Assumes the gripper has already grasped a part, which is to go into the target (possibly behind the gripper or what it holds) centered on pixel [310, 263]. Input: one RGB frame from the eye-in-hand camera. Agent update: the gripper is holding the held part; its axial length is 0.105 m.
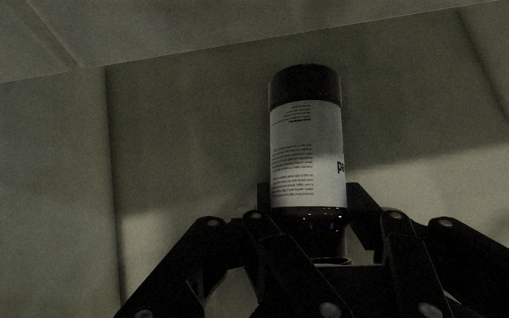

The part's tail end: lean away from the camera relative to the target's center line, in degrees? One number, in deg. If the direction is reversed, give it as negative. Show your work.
If it were straight, the part would be seen about 85° from end-on
It's seen about 85° from end-on
Its tail end leans 85 - 85 = 0°
Final answer: 0
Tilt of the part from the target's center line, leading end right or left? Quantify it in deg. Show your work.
Leading end at (309, 253)
50 mm back along its center line: (306, 165)
If it were straight, that would be at (294, 166)
The difference has a component of 12.5 px right
At about 1.7 px/mm, that's 12.5 / 1.7 = 7.4 mm
Its tail end leans asin(7.4 / 50) = 9° that way, so its leading end points left
Final answer: Left, 9°
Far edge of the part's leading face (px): (309, 250)
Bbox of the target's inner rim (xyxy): [275, 257, 348, 270]
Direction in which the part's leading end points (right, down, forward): [-0.01, 0.97, -0.23]
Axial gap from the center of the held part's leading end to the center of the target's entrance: 5.7 mm
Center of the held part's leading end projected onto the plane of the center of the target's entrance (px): (311, 264)
